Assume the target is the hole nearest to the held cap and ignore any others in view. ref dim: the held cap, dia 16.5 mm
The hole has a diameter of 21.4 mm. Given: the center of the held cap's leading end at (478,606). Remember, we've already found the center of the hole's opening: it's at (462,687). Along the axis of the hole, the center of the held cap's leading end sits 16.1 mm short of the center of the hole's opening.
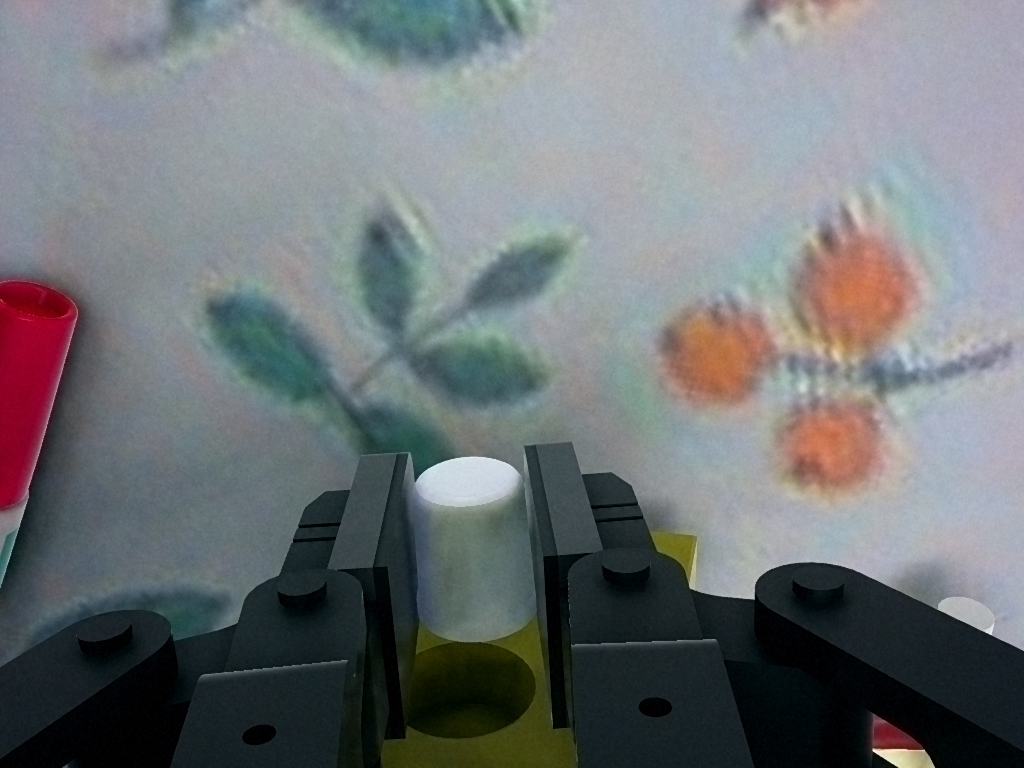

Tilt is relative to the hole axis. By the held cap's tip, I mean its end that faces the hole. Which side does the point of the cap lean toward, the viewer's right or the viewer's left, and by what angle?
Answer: The viewer's right, 2°

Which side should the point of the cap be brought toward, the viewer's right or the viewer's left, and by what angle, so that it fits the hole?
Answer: The viewer's left, 2°

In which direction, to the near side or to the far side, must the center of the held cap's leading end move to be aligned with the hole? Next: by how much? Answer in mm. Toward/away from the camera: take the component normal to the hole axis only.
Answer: Far side, 3.2 mm

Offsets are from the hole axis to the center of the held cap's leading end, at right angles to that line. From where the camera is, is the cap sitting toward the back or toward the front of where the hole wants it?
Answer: front

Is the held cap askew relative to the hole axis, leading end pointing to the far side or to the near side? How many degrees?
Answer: Near side, 1 degree

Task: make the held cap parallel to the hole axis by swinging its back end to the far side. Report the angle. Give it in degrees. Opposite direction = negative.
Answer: -1

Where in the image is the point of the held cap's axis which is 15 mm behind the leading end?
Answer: (470,510)

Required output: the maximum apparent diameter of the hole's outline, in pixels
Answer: 147 px

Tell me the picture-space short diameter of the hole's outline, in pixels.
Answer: 96 px

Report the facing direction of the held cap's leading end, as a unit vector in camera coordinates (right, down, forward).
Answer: [0.06, 0.92, 0.39]

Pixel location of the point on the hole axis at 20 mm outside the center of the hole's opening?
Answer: (455,570)

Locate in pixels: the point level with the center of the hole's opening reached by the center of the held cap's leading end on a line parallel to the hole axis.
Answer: (482,700)

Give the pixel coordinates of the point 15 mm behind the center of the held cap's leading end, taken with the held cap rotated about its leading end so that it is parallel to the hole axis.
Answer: (473,511)
